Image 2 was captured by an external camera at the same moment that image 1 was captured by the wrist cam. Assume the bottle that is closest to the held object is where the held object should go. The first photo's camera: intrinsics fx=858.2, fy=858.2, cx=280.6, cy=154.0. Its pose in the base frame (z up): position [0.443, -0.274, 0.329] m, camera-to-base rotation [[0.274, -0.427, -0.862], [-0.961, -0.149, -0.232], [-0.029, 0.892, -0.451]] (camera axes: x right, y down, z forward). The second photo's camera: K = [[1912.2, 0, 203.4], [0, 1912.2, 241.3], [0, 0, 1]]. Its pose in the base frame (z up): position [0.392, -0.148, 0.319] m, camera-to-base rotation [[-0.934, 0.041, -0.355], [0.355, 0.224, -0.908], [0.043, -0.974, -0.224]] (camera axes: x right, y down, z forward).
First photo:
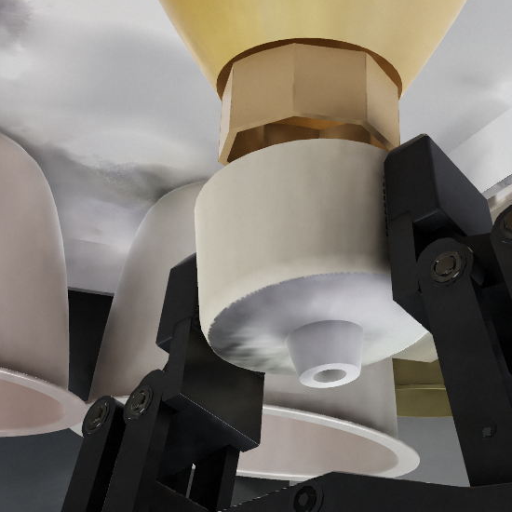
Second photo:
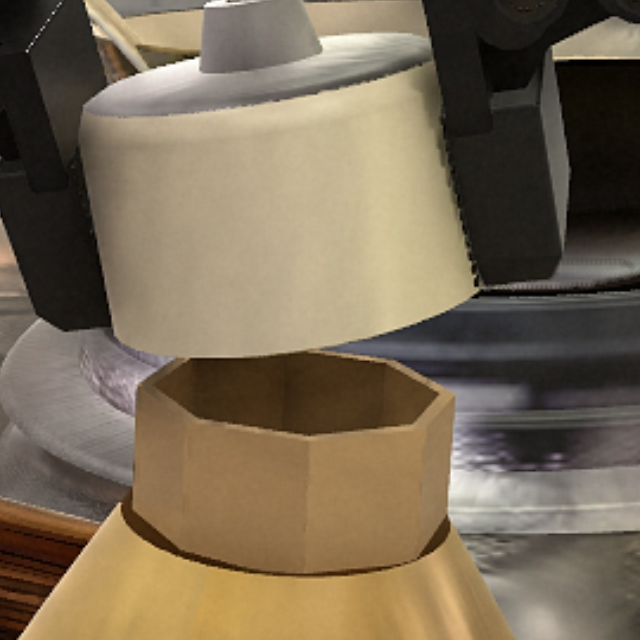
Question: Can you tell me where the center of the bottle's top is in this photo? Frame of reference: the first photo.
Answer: (307, 156)

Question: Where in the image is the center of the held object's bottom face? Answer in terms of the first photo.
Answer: (305, 200)

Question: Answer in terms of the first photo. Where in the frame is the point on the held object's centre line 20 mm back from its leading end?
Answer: (319, 308)

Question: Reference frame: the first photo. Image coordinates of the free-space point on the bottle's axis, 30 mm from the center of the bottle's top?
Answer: (304, 328)

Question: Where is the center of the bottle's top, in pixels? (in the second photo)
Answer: (296, 388)

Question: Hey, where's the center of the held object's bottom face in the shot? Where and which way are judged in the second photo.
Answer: (302, 309)

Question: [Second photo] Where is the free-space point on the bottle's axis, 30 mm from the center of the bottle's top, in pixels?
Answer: (313, 87)

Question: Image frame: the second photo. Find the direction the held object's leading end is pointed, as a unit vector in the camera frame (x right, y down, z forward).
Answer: [0.17, 0.96, 0.23]

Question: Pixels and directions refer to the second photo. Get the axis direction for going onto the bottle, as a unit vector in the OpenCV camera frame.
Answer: [-0.04, 0.97, 0.22]

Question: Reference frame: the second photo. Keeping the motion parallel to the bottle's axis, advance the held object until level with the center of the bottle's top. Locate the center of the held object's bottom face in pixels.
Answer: (297, 389)

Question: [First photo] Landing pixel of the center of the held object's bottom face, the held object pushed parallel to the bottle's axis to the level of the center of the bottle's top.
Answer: (305, 156)

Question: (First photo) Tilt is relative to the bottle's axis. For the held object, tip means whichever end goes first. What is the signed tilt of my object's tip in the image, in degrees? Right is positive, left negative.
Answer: -7°

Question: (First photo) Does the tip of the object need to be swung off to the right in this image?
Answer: Yes.

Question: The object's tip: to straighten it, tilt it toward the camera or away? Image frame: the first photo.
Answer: Toward, by 10°.

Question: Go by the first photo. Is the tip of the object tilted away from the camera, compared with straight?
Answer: Yes

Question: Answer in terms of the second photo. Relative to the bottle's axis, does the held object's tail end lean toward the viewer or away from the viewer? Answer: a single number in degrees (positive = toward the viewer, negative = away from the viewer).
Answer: 1

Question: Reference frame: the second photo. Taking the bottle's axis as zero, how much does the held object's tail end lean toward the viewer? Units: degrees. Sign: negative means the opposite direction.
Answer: 1

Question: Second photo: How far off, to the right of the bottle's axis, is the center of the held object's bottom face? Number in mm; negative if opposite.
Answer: 0
